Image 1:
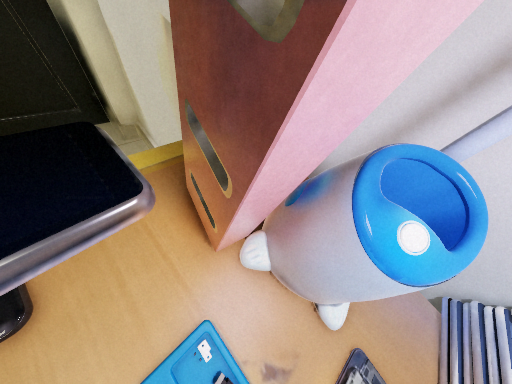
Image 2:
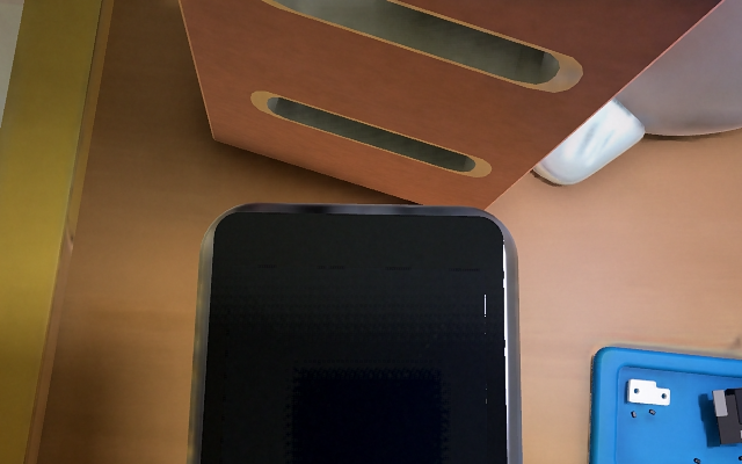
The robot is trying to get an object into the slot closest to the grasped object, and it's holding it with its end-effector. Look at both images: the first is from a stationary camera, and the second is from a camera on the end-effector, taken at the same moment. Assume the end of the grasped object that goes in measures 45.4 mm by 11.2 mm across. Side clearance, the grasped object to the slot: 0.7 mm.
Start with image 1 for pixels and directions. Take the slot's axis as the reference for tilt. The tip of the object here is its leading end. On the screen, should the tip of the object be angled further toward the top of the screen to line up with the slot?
No
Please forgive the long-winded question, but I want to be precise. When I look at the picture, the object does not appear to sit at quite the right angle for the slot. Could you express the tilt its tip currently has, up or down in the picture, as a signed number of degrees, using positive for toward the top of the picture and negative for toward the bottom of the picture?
+10.2°
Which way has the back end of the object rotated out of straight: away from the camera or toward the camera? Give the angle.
Toward the camera, 11.2°
